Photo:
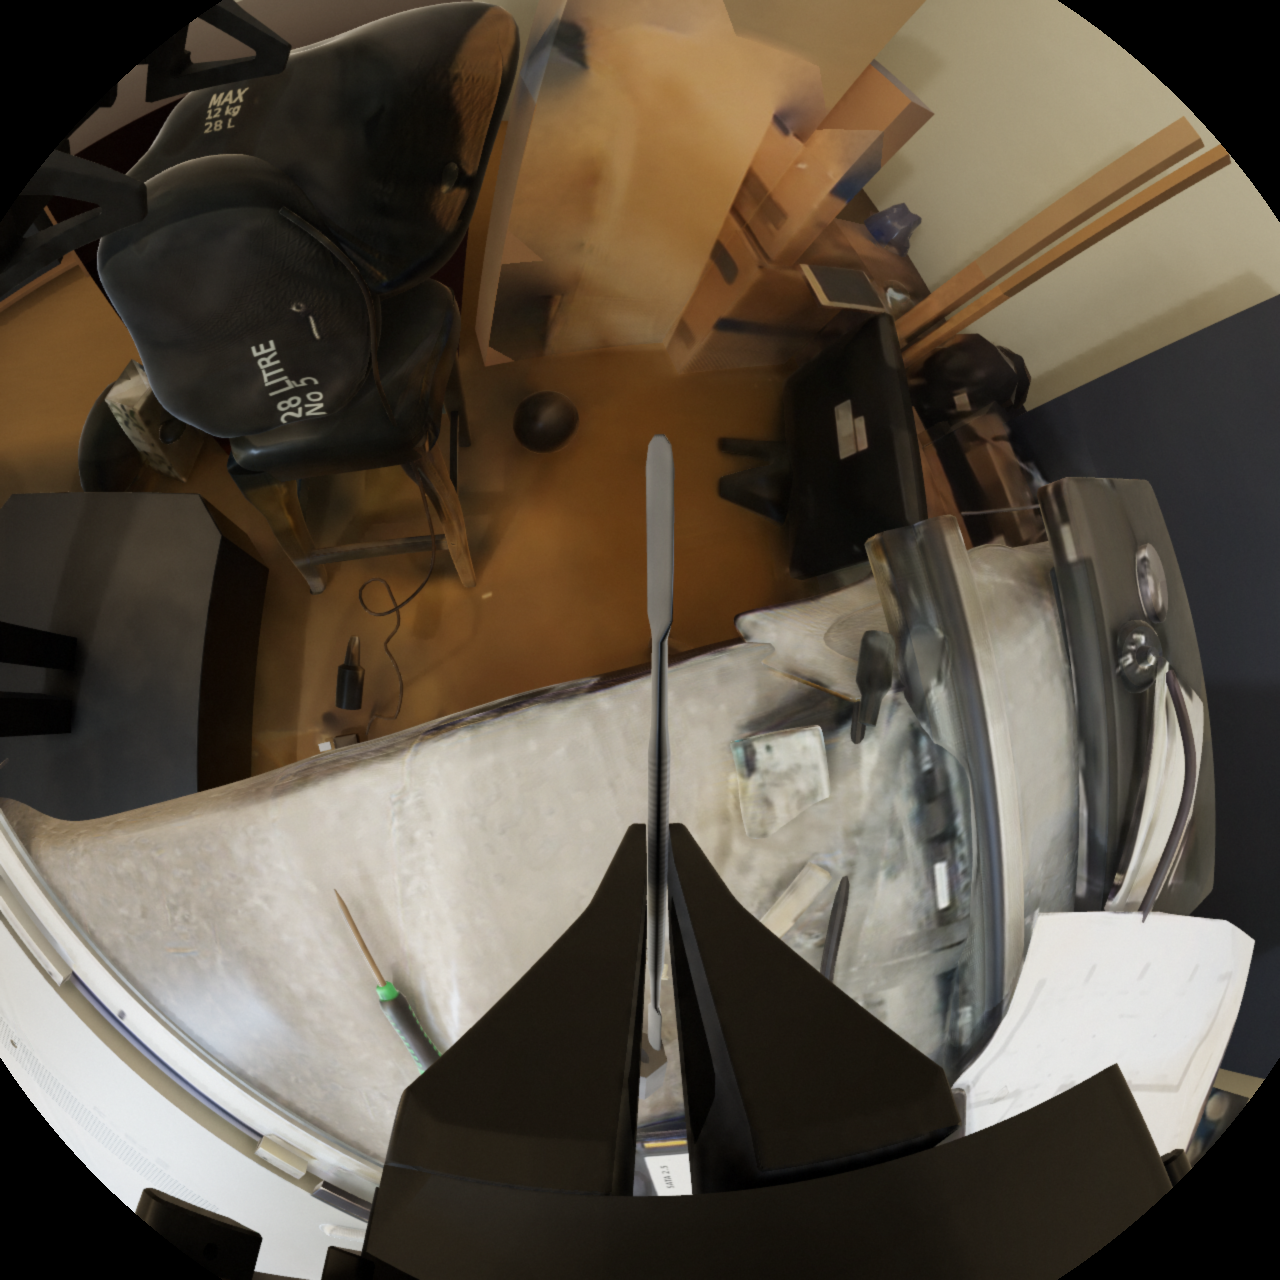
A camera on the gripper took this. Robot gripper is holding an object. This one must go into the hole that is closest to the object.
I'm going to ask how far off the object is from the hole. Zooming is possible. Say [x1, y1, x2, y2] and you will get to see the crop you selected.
[600, 1000, 700, 1100]
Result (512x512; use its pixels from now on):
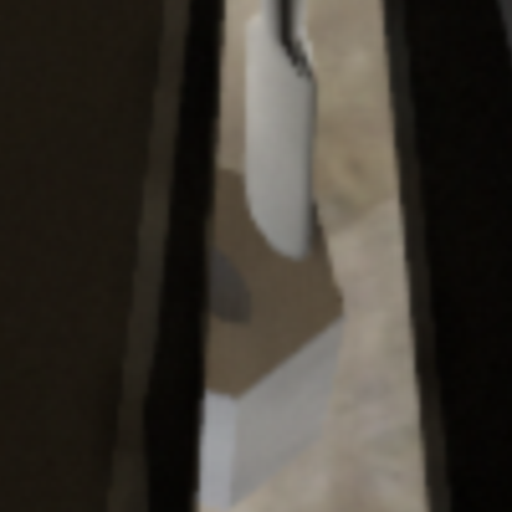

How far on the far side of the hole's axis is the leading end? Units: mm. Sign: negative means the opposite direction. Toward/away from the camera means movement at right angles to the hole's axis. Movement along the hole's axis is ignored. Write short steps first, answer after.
Leading end at (276, 245), hole at (206, 275)
Gap along the axis ≈ 2.2 mm
Pushed straight in, it lands at (276, 254)
Its miss has a component of 24.2 px away from the camera
Scale that way ≈ 13.39 px/mm
Offset = 24.2 / 13.39 = 1.8 mm
Answer: 1.8

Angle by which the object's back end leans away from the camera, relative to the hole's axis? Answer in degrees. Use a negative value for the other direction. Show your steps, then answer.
If it were straight, the object would be seen about 17° from end-on
It's seen about 25° from end-on
Its back end leans 25 - 17 = 8° away from the camera, so its leading end points toward the camera
Answer: 8

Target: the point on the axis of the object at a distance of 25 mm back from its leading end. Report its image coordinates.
(280, 79)

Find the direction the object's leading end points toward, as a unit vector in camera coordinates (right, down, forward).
[0.01, 0.93, 0.36]

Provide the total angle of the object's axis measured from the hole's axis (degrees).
8°

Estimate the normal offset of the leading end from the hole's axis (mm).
4.7 mm
